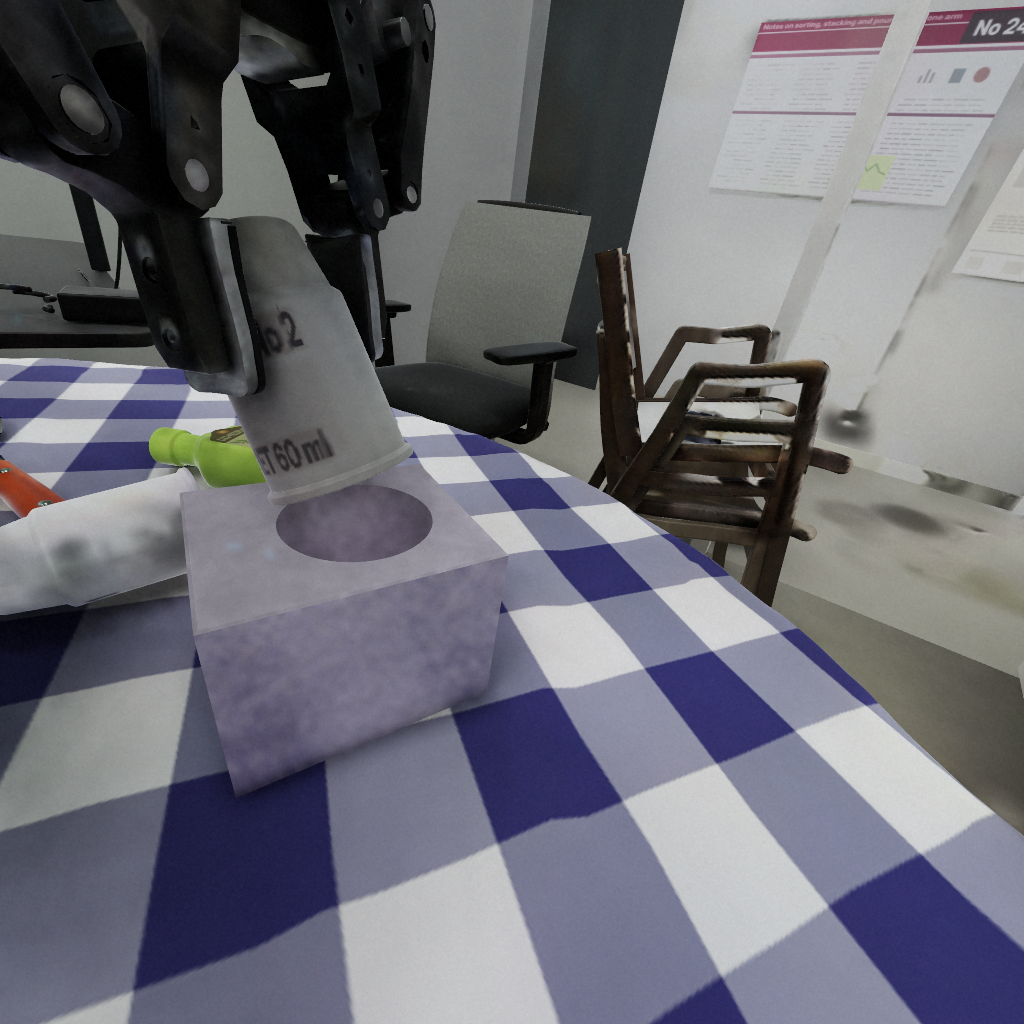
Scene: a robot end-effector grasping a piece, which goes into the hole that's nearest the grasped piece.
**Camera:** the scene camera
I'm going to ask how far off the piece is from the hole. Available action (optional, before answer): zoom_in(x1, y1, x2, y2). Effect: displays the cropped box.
zoom_in(60, 200, 610, 750)
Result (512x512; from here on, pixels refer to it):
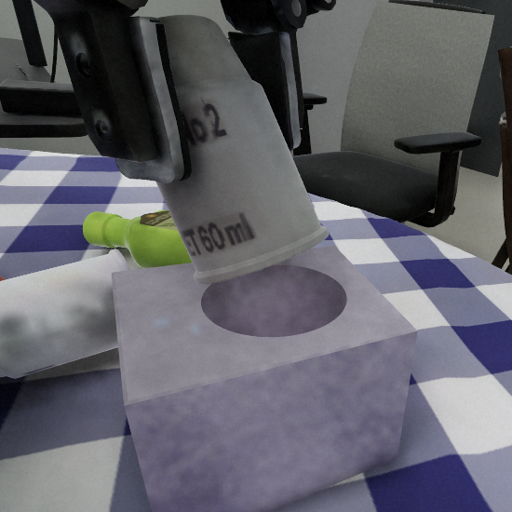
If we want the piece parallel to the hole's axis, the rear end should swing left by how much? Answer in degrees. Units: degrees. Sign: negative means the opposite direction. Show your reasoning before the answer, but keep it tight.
Leading end at [265, 256]
50 mm back along its center line: [198, 104]
If it were straight, that would be at [258, 98]
The difference has a component of 64.7 px left
At about 3.7 px/mm, that's 64.7 / 3.7 = 17.5 mm
Its rear end leans asin(17.5 / 50) = 20° that way, so its leading end points right
Answer: -20
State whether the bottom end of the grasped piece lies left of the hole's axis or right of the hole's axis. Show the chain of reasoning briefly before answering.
Leading end at [265, 256], hole at [277, 296]
Gap along the axis ≈ 12.6 mm
Pushed straight in, it lands at [266, 288]
Its miss has a component of 10.6 px left
Scale that way ≈ 3.01 px/mm
Offset = 10.6 / 3.01 = 3.5 mm
Answer: Left
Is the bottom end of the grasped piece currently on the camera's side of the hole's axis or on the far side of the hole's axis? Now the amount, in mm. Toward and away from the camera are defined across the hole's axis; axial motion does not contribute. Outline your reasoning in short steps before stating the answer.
Leading end at [265, 256], hole at [277, 296]
Gap along the axis ≈ 12.6 mm
Pushed straight in, it lands at [266, 288]
Its miss has a component of 8.0 px away from the camera
Scale that way ≈ 1.45 px/mm
Offset = 8.0 / 1.45 = 5.5 mm
Answer: 5.5 mm to the far side
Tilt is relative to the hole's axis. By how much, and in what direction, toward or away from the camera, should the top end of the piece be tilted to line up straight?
17° toward the camera
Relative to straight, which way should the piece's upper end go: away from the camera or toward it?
Its upper end should go toward the camera.
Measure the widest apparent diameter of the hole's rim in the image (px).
145
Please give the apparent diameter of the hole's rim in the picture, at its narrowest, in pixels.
72
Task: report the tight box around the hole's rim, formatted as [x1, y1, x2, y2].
[201, 264, 346, 336]
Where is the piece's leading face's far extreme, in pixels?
[271, 245]
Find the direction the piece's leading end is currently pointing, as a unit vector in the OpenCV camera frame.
[0.29, 0.90, 0.32]
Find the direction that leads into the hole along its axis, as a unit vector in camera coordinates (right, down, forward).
[-0.14, 0.86, 0.49]
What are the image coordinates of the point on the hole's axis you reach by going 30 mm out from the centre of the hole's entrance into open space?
[275, 214]
